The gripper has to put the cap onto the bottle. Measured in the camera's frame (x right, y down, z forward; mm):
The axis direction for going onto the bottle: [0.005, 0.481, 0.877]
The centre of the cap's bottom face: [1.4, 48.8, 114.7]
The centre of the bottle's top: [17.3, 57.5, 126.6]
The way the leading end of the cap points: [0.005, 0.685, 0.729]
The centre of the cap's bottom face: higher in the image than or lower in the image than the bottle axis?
Higher
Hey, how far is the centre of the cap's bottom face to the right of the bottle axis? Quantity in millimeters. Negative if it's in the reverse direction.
-15.9
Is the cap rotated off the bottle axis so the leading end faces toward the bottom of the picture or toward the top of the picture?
Down
